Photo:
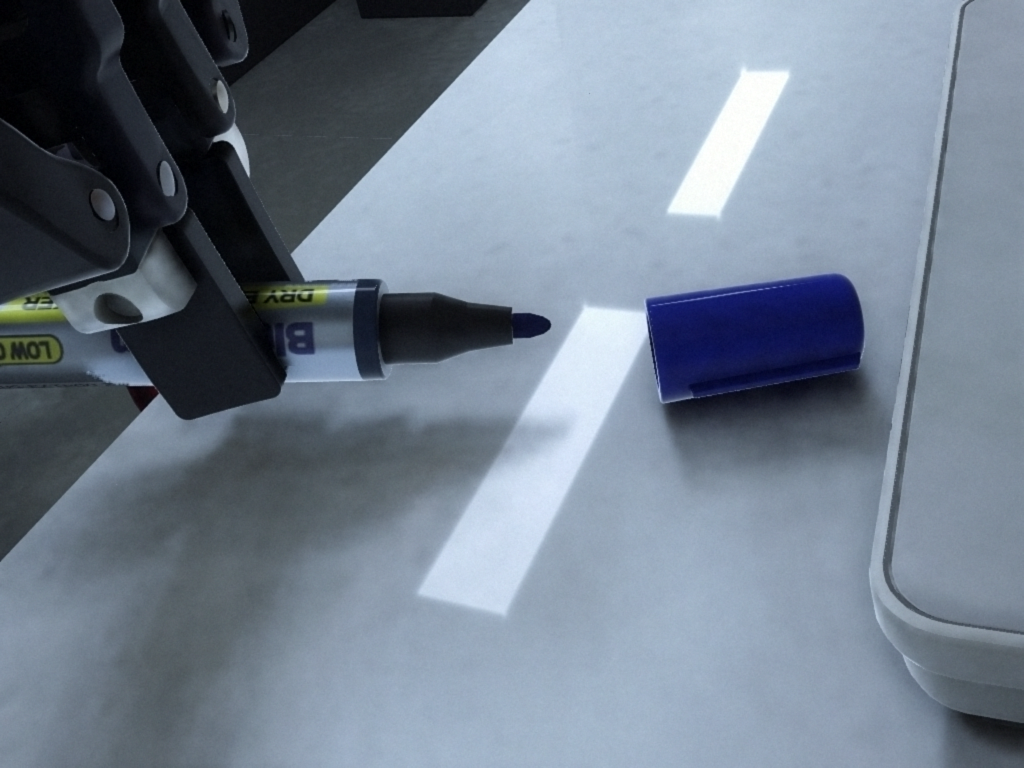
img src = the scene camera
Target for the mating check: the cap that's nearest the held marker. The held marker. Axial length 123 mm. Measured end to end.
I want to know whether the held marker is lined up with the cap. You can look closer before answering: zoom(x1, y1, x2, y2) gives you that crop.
zoom(340, 130, 690, 480)
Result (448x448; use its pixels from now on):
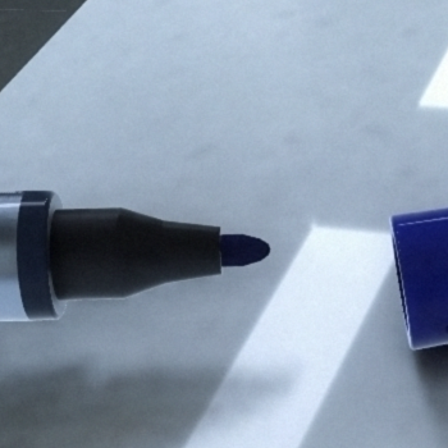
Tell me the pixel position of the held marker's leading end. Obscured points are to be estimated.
(270, 249)
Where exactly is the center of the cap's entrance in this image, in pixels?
(400, 283)
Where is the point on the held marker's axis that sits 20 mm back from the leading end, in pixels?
(130, 253)
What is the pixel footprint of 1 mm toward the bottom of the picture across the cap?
7.3
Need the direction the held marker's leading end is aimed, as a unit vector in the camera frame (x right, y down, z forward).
[1.00, -0.02, -0.07]
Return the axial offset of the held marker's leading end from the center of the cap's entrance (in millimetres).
16.9
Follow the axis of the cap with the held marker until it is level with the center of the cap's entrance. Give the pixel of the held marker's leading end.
(390, 229)
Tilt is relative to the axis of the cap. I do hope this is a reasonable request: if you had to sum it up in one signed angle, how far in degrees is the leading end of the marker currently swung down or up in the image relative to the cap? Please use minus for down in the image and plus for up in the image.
-8°
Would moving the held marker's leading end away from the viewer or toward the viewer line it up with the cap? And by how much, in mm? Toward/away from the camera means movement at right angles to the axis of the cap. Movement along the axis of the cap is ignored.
Hard to tell from this view: somewhere between 12.0 mm toward and 6.0 mm away. A closer look or another angle would help.
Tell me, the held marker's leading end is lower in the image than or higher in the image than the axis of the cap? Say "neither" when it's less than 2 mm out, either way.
Higher
